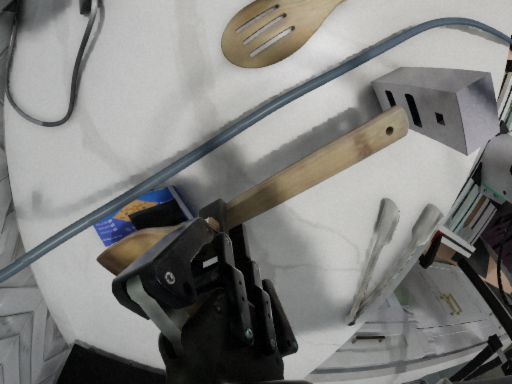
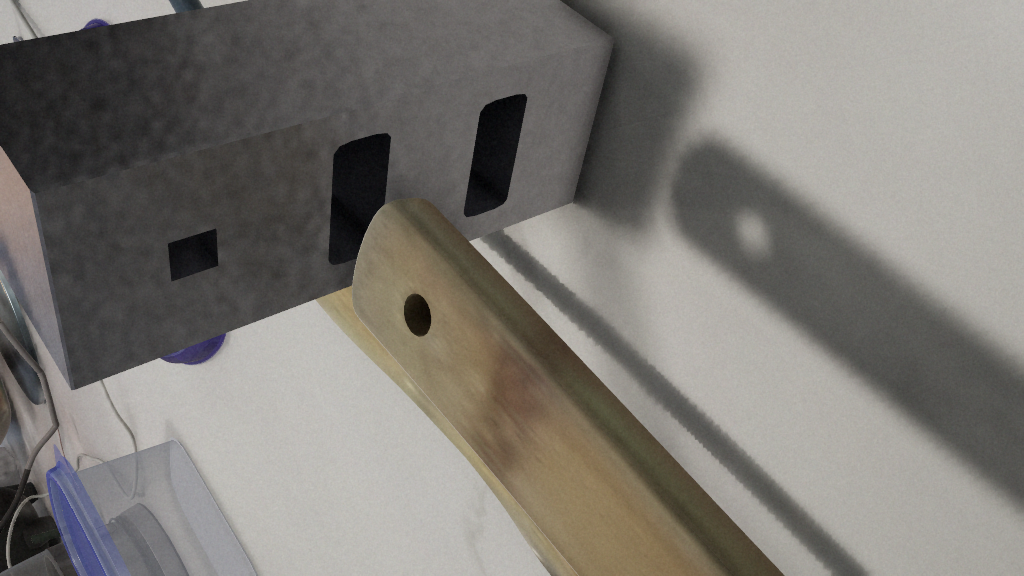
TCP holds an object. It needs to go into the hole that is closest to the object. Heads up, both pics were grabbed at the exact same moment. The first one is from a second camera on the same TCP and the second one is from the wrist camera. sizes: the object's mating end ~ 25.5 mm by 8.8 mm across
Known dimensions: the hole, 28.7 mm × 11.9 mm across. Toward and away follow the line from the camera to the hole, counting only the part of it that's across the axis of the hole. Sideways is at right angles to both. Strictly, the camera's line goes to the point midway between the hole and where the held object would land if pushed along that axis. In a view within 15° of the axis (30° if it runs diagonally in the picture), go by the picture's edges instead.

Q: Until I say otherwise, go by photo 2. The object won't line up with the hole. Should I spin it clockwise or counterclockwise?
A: Spin it 13° counterclockwise.
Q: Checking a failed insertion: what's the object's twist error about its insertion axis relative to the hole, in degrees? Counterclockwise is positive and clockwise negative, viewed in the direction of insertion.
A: -13°
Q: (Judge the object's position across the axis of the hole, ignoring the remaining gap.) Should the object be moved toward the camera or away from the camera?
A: away from the camera
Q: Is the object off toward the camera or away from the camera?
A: toward the camera
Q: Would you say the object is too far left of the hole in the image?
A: Yes
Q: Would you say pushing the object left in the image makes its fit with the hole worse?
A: Yes
